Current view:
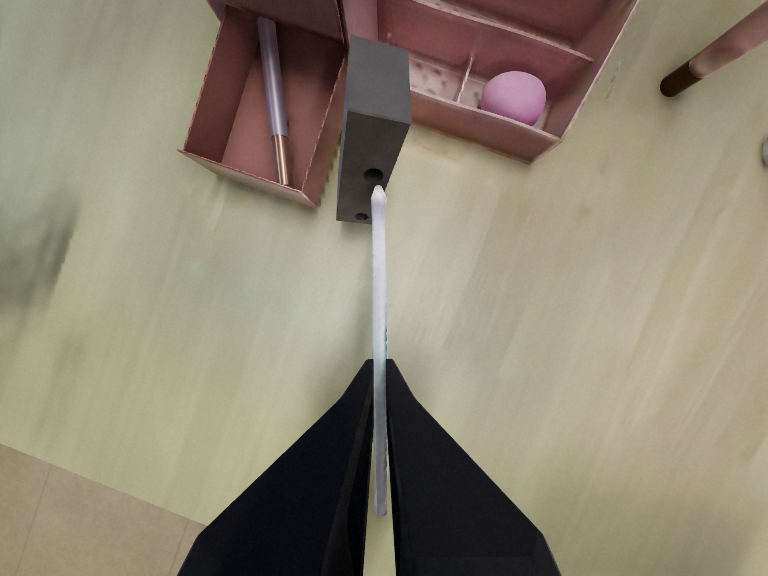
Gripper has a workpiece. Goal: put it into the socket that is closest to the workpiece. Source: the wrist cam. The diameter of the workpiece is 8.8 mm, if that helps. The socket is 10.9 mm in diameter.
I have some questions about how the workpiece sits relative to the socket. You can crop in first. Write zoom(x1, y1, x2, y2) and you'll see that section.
zoom(320, 150, 430, 260)
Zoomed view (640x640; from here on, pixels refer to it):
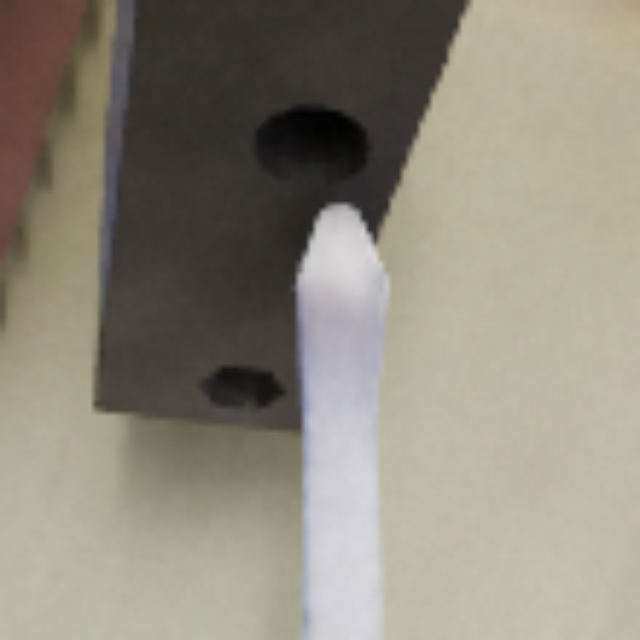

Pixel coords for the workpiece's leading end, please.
[339, 218]

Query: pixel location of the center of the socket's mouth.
[311, 148]

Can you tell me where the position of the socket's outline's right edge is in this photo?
[370, 149]

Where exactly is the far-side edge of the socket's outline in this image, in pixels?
[312, 187]

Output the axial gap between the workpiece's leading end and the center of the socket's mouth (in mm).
2

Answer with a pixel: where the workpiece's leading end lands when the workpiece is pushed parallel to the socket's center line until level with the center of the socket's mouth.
[339, 196]

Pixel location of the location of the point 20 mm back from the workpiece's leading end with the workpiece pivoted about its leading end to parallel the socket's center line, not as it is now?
[340, 404]

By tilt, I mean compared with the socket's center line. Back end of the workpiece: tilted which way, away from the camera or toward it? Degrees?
Toward the camera, 4°

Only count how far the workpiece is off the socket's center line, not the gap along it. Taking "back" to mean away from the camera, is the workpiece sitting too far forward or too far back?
too far back

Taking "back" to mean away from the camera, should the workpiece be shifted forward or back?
forward
